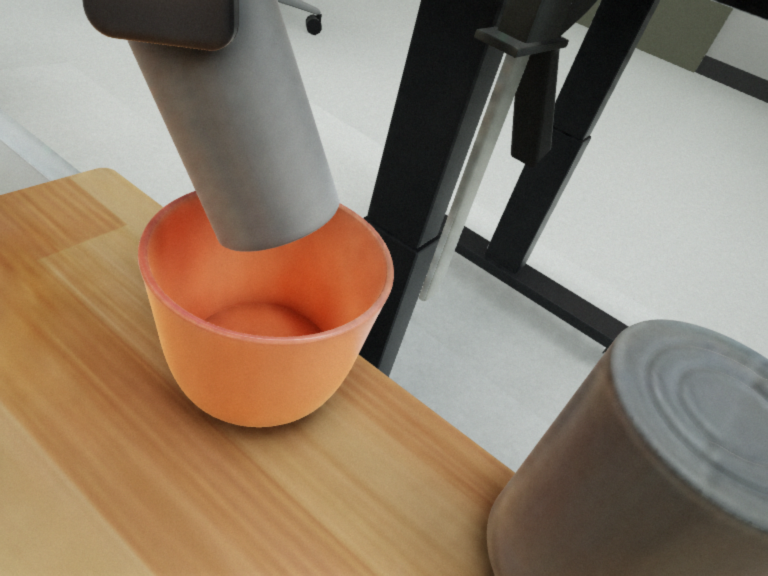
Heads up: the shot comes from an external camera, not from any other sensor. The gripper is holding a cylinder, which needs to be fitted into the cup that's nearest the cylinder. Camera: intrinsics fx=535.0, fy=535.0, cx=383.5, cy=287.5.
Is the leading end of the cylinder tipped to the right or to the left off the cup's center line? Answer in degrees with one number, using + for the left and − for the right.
-25
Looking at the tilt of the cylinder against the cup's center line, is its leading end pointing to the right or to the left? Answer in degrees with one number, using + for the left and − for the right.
-25
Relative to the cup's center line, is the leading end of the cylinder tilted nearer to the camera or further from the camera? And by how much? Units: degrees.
nearer, 11°
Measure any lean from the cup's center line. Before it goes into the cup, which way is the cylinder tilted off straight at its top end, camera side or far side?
Far side
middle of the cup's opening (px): (273,249)
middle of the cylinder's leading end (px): (279,220)
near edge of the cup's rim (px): (263,335)
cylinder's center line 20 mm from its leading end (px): (247,133)
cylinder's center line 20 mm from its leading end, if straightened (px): (289,138)
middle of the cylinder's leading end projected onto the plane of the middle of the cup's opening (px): (276,250)
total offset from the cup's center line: 0.6 mm
